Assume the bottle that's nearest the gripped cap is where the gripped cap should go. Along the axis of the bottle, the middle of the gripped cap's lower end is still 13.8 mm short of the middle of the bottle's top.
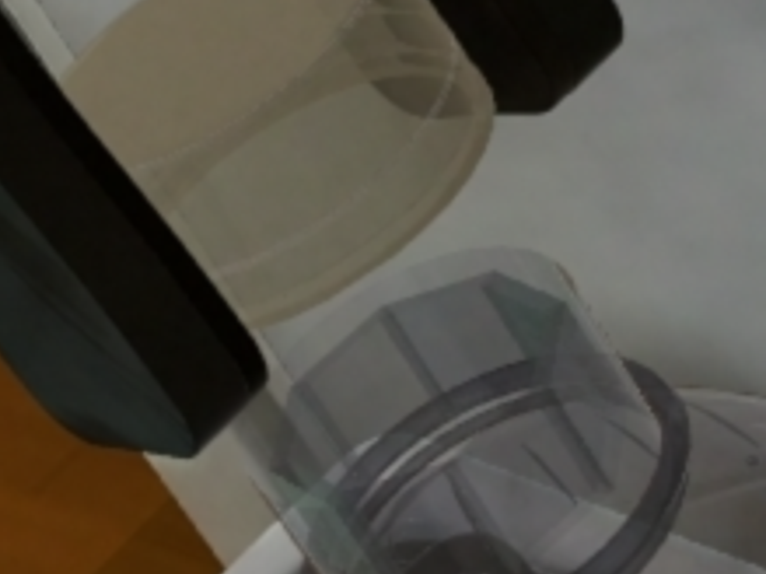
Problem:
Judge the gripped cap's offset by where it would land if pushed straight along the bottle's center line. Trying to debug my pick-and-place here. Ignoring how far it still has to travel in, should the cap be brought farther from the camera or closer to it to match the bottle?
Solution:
Closer
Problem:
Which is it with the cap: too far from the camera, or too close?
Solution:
Too far from the camera, 4.8 mm.
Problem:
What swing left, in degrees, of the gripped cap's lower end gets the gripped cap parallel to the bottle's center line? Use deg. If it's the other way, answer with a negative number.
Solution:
0
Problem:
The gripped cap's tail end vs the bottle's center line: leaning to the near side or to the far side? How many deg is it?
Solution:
2° to the far side
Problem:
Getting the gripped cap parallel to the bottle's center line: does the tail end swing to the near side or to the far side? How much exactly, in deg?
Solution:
2° to the near side
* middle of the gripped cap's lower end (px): [304, 199]
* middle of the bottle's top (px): [414, 387]
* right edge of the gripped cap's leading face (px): [485, 80]
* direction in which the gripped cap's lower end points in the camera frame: [0.56, 0.71, 0.42]
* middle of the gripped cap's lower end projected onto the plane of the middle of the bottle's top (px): [402, 349]
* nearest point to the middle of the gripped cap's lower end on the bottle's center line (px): [314, 235]
